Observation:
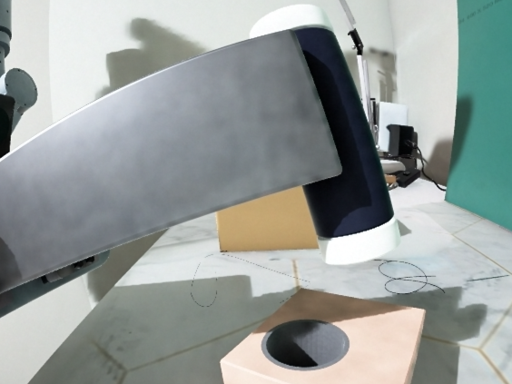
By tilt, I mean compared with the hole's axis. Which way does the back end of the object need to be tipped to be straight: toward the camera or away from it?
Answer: The back end needs to be tipped toward the camera.
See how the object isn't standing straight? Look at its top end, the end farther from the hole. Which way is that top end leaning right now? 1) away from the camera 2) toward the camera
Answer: 1
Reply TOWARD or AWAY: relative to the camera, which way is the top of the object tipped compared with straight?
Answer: AWAY
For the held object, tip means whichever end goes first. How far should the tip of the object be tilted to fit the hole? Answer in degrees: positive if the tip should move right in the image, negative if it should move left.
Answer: -15°
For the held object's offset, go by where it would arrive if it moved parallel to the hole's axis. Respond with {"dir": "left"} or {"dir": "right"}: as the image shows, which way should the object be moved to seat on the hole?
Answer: {"dir": "left"}
